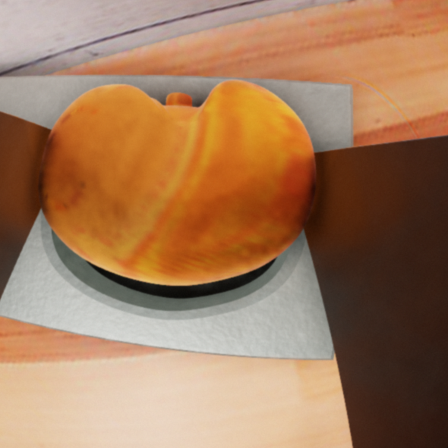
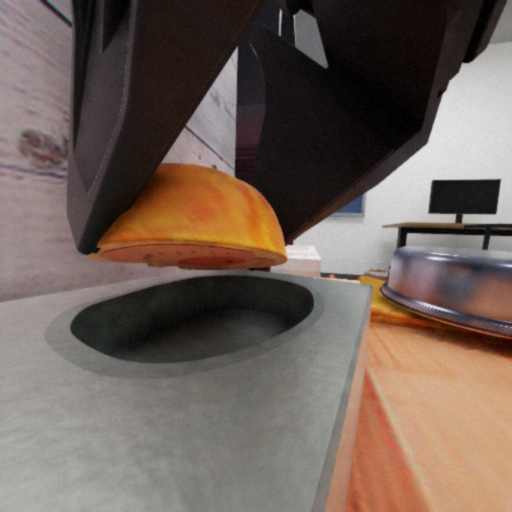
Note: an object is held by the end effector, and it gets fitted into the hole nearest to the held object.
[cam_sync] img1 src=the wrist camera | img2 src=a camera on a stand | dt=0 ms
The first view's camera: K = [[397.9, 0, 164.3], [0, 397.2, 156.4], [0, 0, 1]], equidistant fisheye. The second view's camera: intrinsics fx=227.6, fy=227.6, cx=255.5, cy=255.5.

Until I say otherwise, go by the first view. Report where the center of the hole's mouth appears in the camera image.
(167, 217)

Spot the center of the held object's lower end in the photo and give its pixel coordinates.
(177, 186)

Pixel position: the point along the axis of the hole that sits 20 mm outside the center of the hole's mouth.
(151, 219)

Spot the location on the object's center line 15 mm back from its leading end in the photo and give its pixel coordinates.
(180, 171)

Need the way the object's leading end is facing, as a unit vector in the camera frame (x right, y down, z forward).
[-0.02, 0.28, 0.96]

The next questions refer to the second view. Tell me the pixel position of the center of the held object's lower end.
(207, 262)

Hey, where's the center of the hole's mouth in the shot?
(220, 296)

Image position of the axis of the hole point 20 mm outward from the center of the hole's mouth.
(221, 226)

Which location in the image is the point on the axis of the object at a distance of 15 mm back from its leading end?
(207, 216)

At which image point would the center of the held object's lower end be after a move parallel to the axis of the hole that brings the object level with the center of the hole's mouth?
(206, 290)

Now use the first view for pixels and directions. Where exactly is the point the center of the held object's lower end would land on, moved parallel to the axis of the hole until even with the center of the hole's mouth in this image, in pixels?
(181, 188)

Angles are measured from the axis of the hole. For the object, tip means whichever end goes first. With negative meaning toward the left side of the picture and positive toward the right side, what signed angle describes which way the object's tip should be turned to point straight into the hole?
+11°

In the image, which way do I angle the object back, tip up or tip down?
Tip up

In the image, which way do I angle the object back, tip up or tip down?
Tip up

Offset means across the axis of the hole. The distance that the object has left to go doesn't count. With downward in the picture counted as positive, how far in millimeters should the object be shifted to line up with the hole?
+7.7 mm

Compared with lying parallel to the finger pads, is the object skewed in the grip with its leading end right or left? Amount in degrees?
0 degrees

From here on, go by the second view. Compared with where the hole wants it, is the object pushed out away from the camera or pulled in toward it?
Pushed out

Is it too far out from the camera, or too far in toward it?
Too far out from the camera, 7.7 mm.
